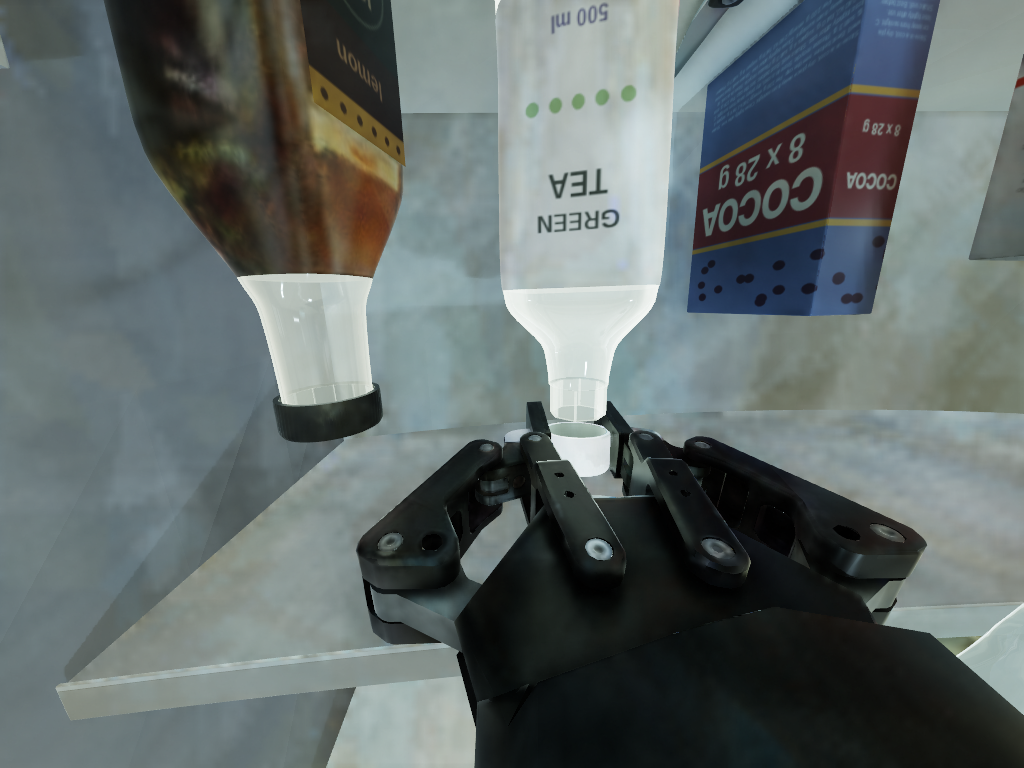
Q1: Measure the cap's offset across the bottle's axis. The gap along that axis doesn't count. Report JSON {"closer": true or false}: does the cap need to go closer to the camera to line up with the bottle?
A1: {"closer": false}
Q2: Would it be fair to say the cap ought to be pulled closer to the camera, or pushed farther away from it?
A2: pushed
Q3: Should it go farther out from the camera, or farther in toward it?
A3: Farther out from the camera, 2.3 mm.
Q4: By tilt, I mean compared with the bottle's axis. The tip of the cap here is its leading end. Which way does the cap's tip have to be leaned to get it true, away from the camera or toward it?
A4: Toward
